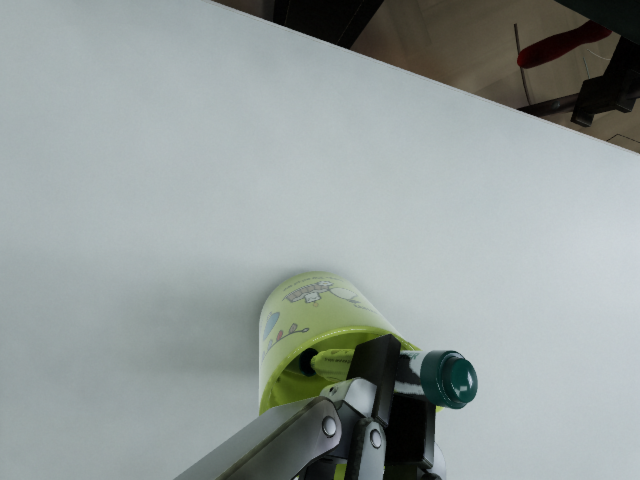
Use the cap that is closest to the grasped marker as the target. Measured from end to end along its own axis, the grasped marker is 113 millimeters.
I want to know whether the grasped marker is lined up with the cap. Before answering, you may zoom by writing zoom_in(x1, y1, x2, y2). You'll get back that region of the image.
zoom_in(270, 320, 370, 420)
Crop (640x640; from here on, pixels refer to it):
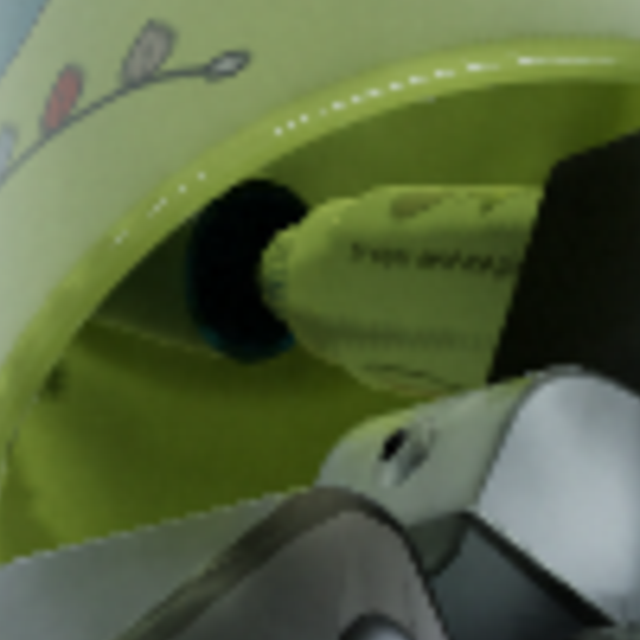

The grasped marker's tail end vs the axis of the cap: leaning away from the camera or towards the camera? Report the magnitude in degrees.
Towards, 5°

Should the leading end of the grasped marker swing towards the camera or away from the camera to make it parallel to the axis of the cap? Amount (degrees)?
Towards, 5°

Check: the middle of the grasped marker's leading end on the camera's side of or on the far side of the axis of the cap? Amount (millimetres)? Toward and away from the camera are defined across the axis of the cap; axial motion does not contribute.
Camera's side, 3 mm

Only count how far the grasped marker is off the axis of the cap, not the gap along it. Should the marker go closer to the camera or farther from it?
Farther

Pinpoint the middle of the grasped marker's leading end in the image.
(263, 271)

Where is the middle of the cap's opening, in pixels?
(256, 269)

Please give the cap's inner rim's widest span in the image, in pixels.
159 px

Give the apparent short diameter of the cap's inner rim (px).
122 px

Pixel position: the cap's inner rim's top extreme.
(264, 191)

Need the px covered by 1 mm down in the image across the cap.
10.4

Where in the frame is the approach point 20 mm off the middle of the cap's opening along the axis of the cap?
(372, 282)

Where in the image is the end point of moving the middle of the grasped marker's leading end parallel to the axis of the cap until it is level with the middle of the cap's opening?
(233, 267)

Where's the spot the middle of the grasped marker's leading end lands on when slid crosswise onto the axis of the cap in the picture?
(287, 273)
